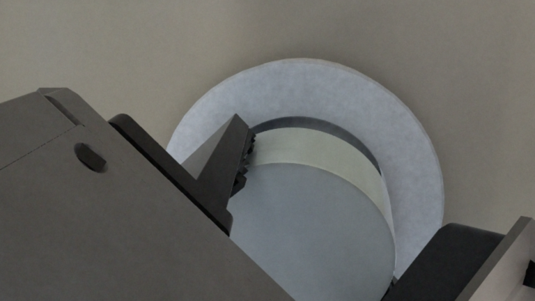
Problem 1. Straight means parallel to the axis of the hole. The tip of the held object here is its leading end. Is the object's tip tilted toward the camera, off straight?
Yes.
